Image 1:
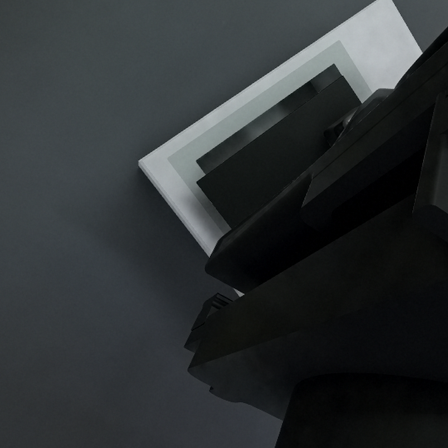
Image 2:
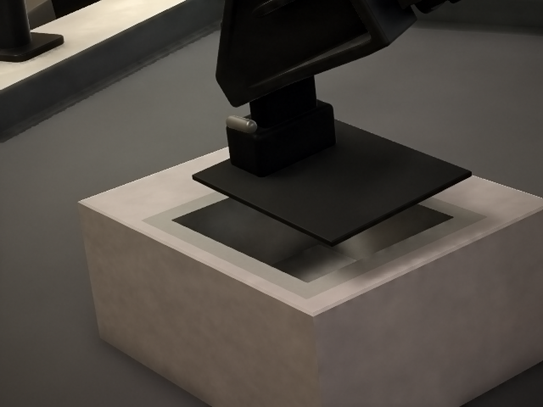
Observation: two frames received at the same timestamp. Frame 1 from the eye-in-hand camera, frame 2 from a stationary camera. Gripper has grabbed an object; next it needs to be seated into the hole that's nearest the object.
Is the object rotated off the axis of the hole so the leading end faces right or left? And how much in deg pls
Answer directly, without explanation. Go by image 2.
Right, 0.5°

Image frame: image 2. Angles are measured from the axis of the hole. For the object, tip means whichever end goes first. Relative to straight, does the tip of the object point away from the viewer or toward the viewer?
away

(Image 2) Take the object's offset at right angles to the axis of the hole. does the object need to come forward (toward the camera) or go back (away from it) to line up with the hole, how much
back, 2.7 mm

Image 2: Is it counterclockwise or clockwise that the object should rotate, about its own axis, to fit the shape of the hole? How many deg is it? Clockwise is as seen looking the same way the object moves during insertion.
Clockwise, 0.5°

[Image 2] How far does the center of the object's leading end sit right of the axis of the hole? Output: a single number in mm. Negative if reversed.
7.7

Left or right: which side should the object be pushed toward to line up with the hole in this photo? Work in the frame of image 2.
left
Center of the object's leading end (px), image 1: (316, 189)
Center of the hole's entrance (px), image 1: (310, 170)
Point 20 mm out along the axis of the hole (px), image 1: (328, 169)
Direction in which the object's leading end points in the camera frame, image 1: [-0.27, 0.01, 0.96]
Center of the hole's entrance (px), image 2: (309, 218)
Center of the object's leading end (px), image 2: (329, 178)
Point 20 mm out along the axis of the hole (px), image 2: (304, 162)
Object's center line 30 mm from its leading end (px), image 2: (320, 93)
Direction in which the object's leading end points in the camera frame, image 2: [0.11, 0.88, 0.46]
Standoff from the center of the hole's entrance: 14.9 mm
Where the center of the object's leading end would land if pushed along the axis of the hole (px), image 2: (333, 219)
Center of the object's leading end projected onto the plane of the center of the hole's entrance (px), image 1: (303, 188)
